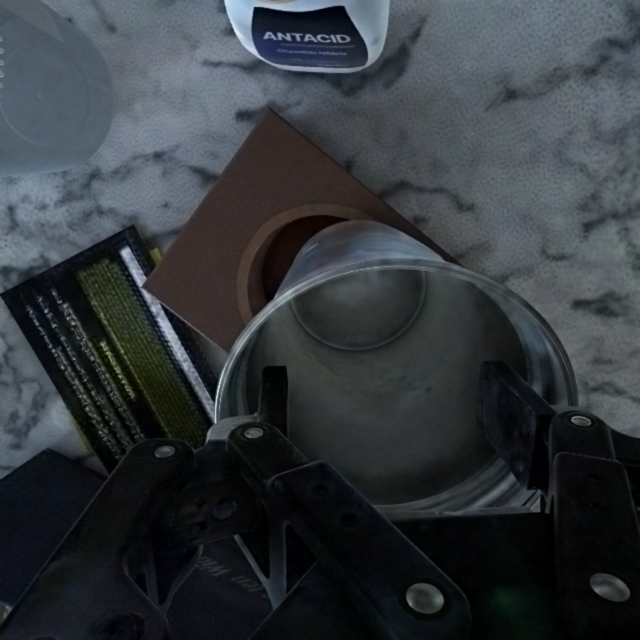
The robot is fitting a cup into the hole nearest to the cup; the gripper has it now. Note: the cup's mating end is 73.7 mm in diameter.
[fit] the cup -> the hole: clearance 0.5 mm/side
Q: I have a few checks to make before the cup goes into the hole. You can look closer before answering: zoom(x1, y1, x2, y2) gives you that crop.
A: zoom(100, 100, 490, 490)
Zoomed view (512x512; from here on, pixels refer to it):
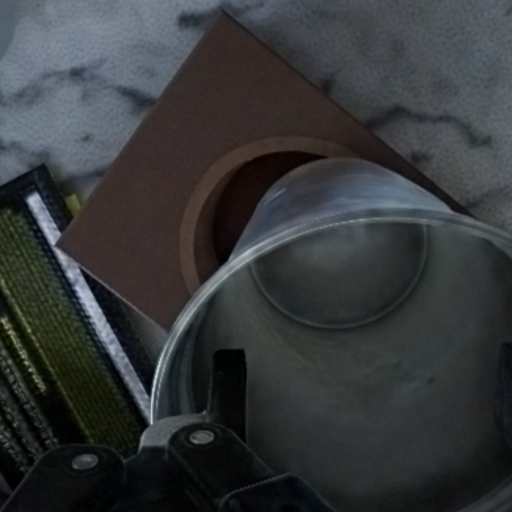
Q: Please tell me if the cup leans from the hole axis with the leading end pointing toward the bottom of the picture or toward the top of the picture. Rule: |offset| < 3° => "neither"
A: Up
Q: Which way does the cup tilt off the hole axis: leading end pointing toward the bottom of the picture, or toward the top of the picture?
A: Up
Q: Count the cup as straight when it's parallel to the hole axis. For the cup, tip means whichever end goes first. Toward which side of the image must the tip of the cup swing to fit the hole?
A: Right
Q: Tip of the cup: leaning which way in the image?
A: Left
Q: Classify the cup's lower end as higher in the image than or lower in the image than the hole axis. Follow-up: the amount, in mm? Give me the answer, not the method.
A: 4.4 mm higher
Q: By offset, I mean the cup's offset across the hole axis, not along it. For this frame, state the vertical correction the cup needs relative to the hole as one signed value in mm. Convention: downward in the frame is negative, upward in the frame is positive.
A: -4.4 mm
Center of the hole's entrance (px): (291,251)
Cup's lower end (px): (339,243)
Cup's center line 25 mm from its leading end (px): (345,268)
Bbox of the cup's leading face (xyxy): [251, 157, 425, 322]
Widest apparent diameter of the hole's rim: 201 px
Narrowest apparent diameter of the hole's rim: 194 px
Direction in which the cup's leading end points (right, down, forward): [-0.02, -0.39, 0.92]
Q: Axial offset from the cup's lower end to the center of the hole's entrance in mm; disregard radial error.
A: Hard to tell when looking along the axis: probably 0 to 23 mm. A side view would help.
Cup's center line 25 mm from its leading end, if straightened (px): (337,256)
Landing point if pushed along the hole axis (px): (339,240)
